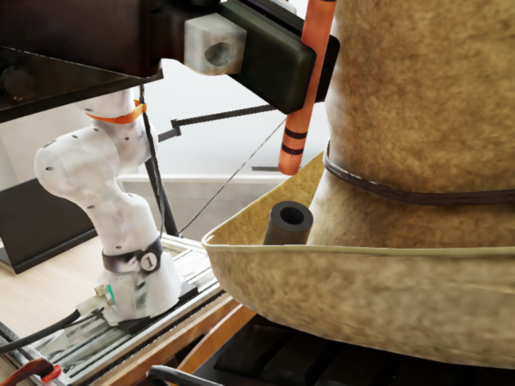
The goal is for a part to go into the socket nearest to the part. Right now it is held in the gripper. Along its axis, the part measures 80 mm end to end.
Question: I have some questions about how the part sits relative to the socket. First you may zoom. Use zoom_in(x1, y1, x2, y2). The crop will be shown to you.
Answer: zoom_in(200, 90, 370, 260)
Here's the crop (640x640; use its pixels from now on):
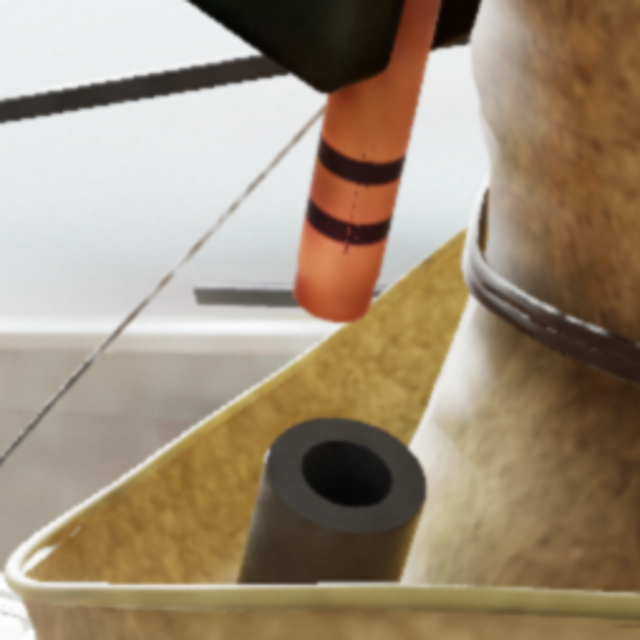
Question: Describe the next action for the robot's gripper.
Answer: Move the part 5.6 mm right and 3.4 mm to the near side. Then guide it straight in.
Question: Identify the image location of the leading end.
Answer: (331, 300)
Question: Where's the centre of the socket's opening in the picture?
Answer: (346, 473)
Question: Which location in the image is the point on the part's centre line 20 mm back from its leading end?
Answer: (368, 120)
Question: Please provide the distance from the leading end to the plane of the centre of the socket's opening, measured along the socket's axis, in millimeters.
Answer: 17.8 mm
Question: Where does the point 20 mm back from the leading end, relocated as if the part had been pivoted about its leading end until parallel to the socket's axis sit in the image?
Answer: (373, 124)
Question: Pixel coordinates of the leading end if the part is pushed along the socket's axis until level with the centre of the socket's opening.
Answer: (298, 436)
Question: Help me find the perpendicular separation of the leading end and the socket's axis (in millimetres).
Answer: 6.5 mm
